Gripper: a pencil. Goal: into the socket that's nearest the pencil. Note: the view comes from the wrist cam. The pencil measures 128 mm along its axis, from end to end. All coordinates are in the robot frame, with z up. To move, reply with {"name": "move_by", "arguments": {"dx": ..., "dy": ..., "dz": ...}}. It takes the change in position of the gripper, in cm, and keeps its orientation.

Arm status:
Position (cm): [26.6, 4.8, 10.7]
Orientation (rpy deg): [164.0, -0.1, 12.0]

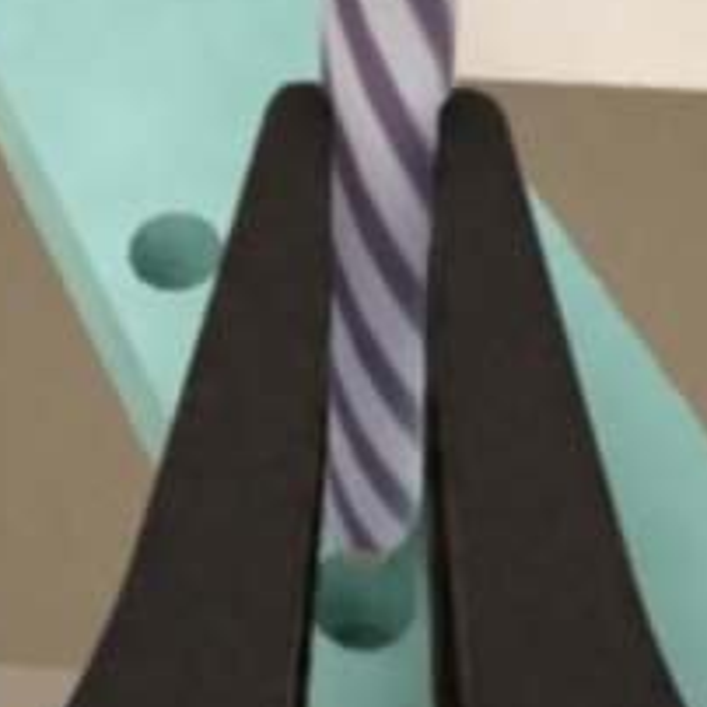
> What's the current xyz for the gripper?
[26.6, 4.8, 10.7]

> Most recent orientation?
[164.0, -0.1, 12.0]
